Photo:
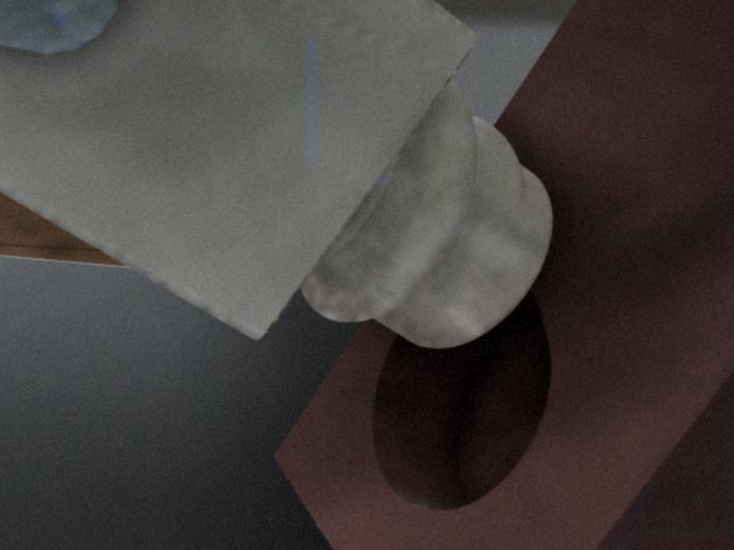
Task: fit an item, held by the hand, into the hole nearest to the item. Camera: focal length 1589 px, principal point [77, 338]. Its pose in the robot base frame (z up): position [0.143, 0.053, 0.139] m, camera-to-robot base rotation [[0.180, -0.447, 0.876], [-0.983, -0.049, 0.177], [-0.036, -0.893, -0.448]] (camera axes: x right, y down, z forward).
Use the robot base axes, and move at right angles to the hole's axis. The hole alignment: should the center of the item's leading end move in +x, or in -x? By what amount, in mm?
6.3 mm -x
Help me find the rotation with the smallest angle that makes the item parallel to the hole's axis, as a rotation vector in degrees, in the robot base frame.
[-6, -3, 0]
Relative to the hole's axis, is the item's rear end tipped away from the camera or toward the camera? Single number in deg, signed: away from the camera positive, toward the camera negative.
-1
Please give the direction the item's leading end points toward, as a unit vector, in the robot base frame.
[0.37, -0.70, -0.62]
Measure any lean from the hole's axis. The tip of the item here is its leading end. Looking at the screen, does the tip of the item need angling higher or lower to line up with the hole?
Higher
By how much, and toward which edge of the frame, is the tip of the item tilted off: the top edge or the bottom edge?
7° toward the bottom edge
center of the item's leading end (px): [471, 258]
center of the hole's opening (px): [460, 384]
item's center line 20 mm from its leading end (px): [331, 164]
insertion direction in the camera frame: [0.84, 0.31, 0.45]
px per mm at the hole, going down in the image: 9.9
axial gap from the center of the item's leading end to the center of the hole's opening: 4.0 mm
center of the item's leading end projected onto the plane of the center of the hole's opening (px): [499, 271]
